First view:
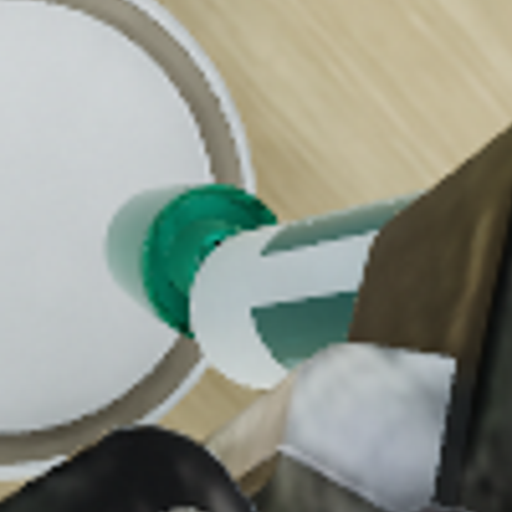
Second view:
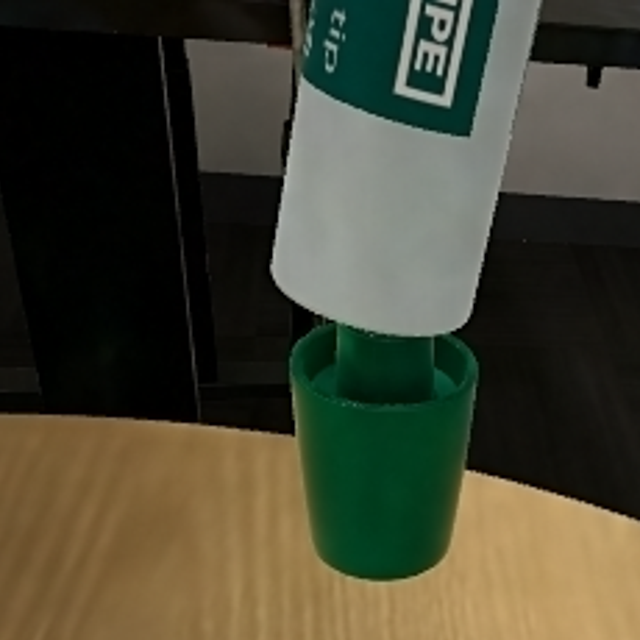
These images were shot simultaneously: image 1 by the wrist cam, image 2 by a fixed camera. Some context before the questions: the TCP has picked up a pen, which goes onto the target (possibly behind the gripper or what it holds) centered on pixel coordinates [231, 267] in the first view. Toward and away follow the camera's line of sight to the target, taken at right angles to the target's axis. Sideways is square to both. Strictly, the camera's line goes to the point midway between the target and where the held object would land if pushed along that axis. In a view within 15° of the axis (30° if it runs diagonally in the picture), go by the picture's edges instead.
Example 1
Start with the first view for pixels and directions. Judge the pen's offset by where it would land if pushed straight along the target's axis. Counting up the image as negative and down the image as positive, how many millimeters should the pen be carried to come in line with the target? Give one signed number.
-4 mm
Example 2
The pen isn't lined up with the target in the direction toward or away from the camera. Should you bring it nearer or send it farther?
Nearer
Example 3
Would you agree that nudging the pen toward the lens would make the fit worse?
No
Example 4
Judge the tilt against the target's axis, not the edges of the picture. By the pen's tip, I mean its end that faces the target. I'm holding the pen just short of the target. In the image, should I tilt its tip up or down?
Up
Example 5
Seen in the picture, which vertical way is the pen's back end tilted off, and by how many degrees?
Up, 11°
